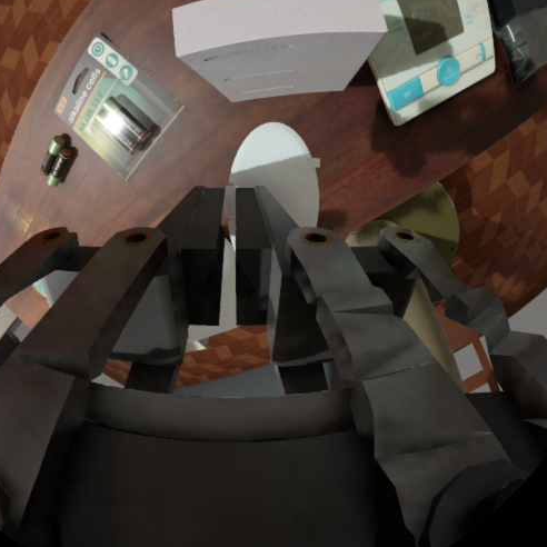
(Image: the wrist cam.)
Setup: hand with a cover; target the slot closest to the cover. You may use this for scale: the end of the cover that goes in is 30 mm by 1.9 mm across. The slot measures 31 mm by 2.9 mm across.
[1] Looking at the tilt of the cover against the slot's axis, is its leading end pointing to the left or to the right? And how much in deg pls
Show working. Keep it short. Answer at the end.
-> Leading end at [274, 122]
20 mm back along its center line: [273, 168]
If it were straight, that would be at [279, 168]
The difference has a component of 6.0 px to the left
At about 2.38 px/mm, that's 6.0 / 2.38 = 2.5 mm
Its rear end leans asin(2.5 / 20) = 7° that way, so its leading end points to the right
Answer: right, 7°
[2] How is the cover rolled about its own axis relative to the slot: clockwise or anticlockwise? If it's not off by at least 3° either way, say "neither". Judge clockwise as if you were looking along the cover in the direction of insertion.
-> clockwise
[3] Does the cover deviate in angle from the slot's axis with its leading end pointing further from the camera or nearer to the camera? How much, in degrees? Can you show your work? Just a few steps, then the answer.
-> If it were straight, the cover would be seen about 82° from end-on
It's seen about 74° from end-on
Its rear end leans 82 - 74 = 8° nearer to the camera, so its leading end points further from the camera
Answer: further, 8°
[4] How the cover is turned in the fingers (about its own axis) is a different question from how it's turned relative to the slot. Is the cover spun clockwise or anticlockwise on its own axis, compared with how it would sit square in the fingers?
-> anticlockwise
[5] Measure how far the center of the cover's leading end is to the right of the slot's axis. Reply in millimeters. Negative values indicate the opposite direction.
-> 4.2
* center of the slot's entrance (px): [257, 74]
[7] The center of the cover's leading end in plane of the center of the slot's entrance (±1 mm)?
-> no
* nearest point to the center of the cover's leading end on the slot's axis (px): [264, 123]
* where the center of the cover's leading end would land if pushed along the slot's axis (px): [267, 72]
